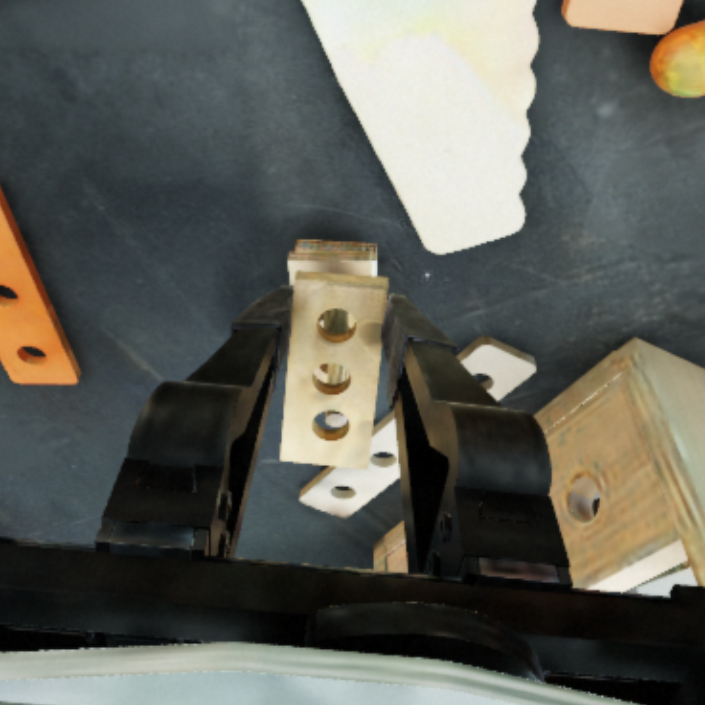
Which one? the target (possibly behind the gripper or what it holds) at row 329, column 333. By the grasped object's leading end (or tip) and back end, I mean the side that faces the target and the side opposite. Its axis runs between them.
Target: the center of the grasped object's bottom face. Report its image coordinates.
(331, 369)
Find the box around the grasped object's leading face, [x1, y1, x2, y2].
[281, 269, 387, 457]
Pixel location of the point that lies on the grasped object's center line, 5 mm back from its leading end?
(331, 379)
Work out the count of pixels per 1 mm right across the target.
2.7
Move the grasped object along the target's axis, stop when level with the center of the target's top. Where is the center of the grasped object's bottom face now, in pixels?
(336, 303)
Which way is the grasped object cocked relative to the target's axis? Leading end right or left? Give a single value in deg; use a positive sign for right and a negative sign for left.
0
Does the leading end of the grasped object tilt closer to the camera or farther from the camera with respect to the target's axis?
farther
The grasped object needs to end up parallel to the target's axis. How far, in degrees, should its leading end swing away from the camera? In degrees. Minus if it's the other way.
-15
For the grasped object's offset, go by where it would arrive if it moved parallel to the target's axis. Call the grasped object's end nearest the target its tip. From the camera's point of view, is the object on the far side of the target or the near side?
The near side
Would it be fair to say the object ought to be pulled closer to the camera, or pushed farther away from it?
pushed
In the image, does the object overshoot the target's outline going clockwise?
Yes.
